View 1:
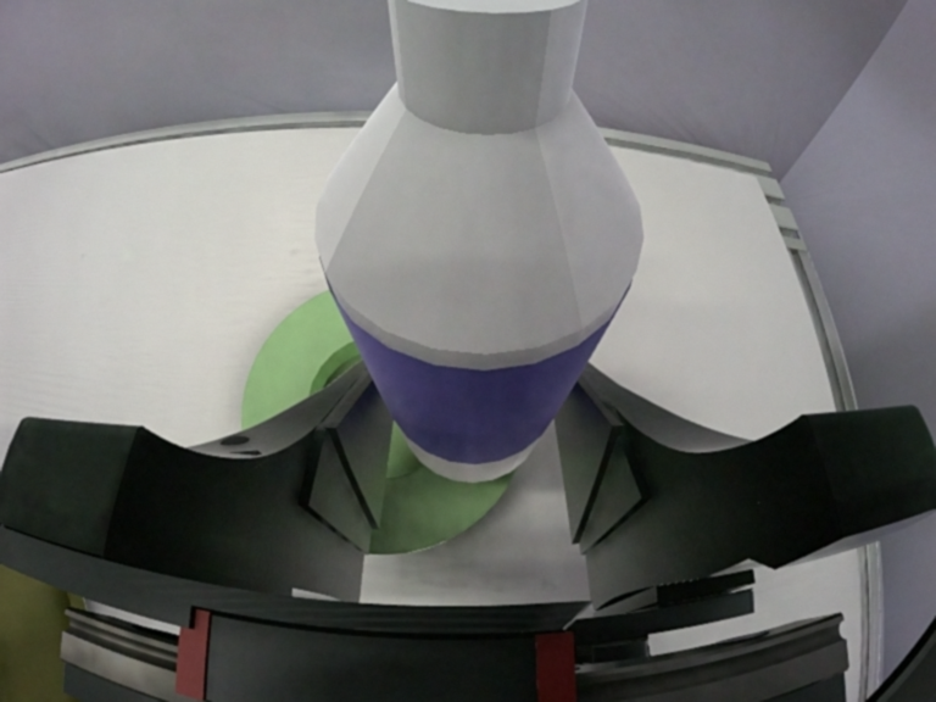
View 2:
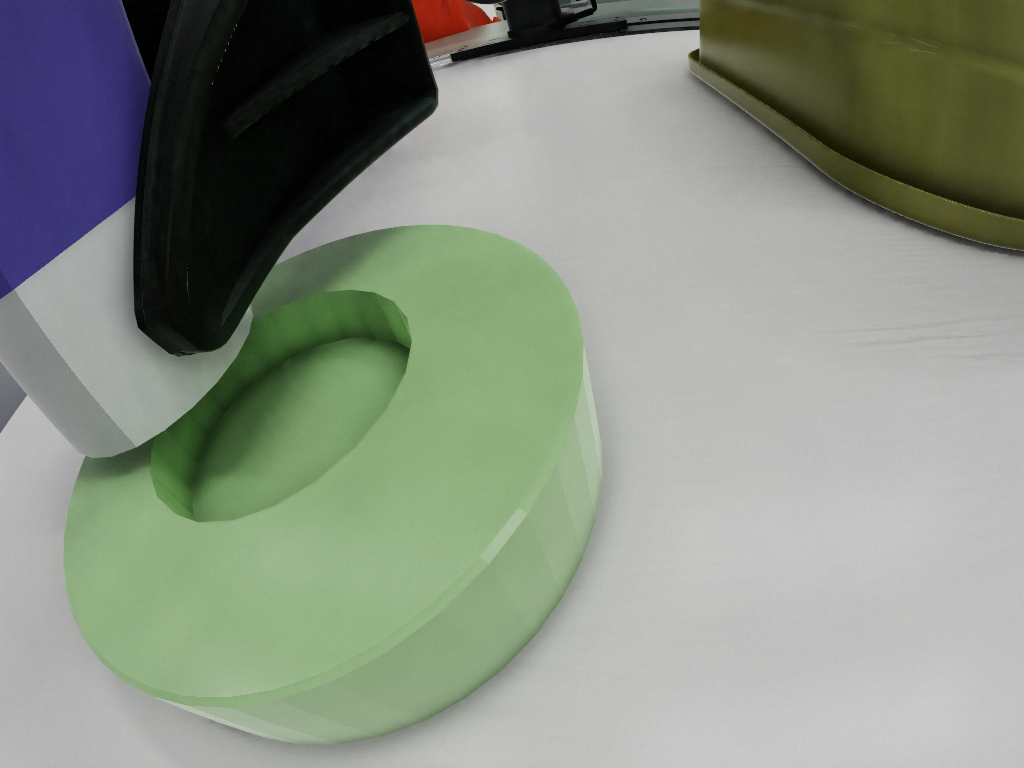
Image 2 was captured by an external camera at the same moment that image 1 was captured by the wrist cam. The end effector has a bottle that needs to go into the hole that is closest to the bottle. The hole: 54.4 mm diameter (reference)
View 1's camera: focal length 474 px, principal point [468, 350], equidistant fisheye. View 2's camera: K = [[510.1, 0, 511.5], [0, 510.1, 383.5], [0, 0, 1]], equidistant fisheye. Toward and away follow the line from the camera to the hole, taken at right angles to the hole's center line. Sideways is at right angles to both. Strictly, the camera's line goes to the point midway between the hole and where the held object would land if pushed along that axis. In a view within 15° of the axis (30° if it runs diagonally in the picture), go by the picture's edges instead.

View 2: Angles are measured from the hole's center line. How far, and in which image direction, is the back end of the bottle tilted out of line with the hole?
2° to the right

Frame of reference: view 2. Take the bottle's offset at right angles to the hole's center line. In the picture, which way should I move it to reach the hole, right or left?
right

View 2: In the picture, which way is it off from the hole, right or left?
left

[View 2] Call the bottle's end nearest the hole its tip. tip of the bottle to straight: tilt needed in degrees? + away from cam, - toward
-4°

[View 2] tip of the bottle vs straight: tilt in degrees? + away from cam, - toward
+4°

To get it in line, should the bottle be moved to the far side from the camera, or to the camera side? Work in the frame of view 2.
To the camera side, 28.9 mm.
